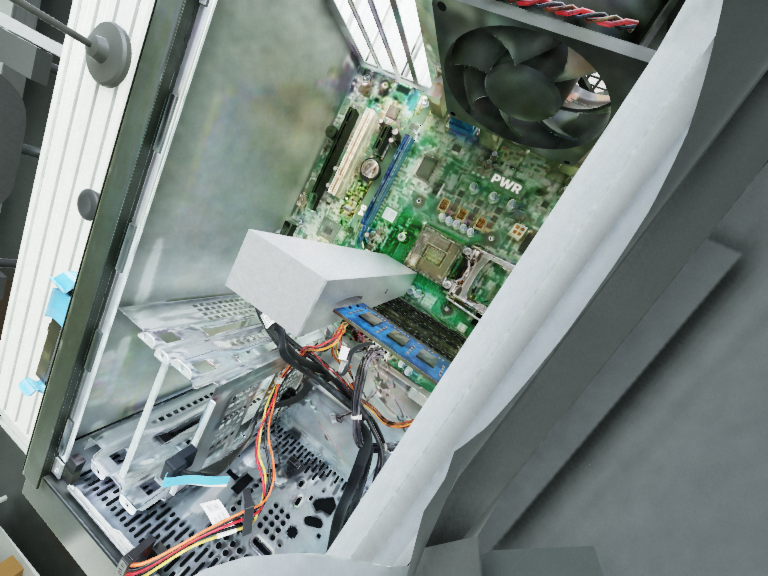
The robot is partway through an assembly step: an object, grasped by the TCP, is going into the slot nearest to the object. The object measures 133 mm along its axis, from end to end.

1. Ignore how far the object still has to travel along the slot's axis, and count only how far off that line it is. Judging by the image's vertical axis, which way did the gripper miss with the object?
Down

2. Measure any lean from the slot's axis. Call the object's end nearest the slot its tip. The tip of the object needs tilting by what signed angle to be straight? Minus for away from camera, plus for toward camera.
+3°
